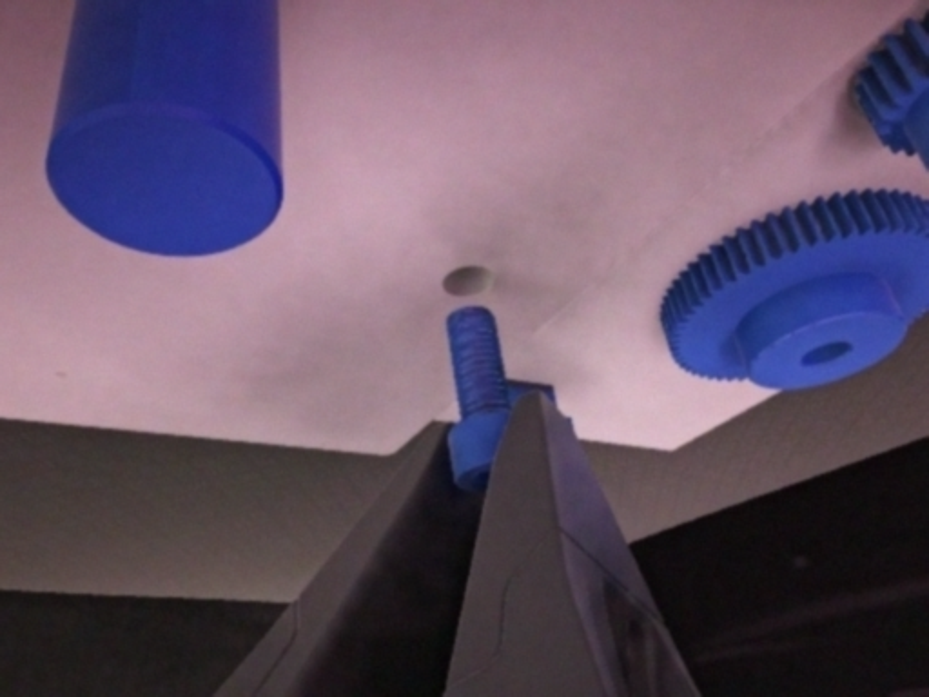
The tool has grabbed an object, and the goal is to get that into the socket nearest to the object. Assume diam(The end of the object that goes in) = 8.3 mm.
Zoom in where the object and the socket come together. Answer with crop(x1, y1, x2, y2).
crop(310, 160, 680, 530)
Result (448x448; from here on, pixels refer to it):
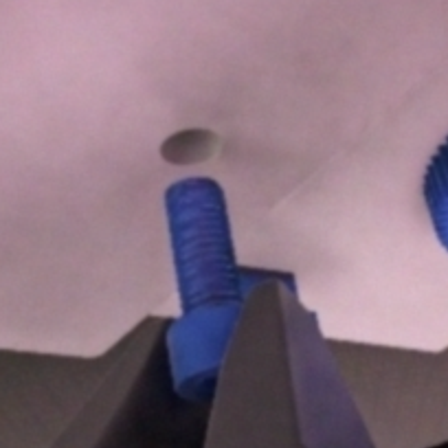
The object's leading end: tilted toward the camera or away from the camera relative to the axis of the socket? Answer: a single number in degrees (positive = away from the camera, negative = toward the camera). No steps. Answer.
0
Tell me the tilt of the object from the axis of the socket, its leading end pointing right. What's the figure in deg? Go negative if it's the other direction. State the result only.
-1
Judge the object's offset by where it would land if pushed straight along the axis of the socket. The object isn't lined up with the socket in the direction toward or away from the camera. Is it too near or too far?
Too near
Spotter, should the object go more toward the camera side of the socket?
No
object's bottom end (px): (193, 192)
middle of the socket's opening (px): (191, 148)
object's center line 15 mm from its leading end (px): (210, 288)
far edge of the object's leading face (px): (196, 208)
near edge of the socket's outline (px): (188, 130)
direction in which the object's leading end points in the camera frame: [-0.15, -0.85, 0.50]
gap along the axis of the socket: 9.1 mm
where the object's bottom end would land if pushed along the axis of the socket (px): (184, 139)
